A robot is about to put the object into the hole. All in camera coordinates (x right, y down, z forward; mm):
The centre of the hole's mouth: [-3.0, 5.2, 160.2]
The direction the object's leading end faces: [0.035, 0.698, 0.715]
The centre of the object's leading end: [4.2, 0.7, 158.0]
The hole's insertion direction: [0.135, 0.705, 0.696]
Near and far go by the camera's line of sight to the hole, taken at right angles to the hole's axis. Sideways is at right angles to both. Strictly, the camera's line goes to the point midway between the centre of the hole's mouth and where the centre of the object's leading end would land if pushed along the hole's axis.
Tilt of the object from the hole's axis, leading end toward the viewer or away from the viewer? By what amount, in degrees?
away, 1.8°
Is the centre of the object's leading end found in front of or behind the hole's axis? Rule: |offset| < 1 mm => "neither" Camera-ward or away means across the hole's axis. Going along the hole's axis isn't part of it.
neither
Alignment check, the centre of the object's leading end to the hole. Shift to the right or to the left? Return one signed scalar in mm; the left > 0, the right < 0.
8.0
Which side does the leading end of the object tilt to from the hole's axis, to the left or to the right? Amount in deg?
left, 5.5°
